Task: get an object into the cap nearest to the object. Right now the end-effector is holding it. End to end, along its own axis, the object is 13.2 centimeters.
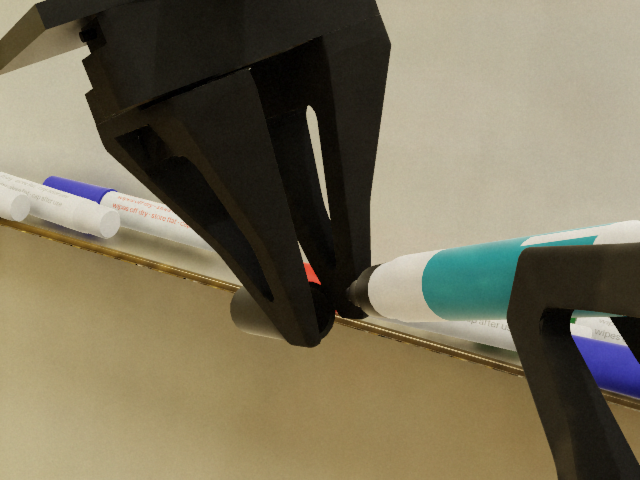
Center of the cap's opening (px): (307, 312)
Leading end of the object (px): (348, 294)
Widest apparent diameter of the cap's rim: 51 px
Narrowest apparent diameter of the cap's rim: 46 px
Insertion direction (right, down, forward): [-0.45, 0.03, 0.89]
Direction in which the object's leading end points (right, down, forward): [-0.38, 0.08, 0.92]
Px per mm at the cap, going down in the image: 3.6
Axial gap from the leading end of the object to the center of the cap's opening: 22 mm
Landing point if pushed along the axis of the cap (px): (311, 292)
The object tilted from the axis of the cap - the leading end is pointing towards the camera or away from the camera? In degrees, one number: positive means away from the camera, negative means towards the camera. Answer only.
5
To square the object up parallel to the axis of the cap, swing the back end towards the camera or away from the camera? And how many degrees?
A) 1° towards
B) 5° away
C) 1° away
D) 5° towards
B
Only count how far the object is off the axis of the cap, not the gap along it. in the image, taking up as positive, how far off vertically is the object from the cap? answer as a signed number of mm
+6 mm
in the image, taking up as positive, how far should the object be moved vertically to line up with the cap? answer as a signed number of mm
-6 mm
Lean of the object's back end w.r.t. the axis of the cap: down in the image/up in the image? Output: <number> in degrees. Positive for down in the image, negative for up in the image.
-3
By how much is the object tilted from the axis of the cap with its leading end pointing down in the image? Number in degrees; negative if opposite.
3
